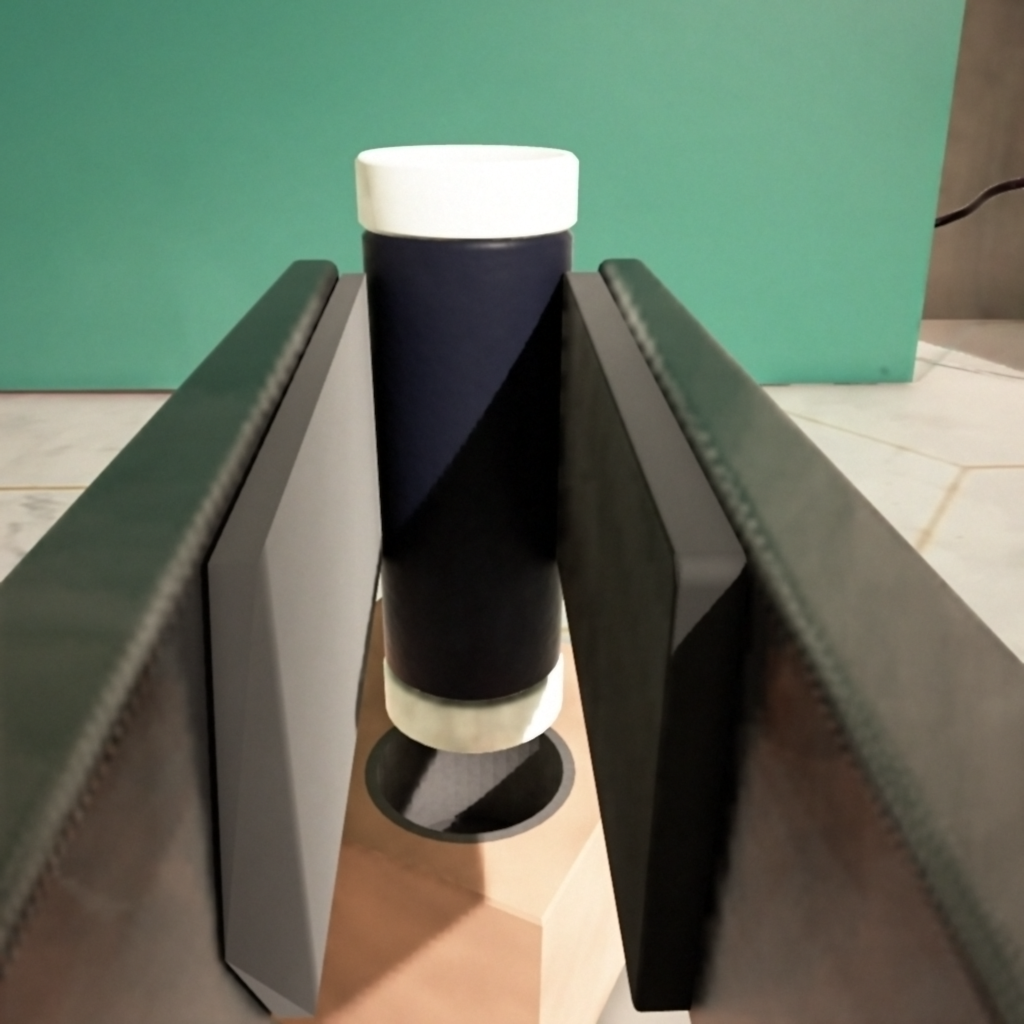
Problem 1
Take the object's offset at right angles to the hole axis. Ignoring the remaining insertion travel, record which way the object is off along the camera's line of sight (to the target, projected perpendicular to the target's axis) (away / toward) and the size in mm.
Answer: Away, 2.1 mm
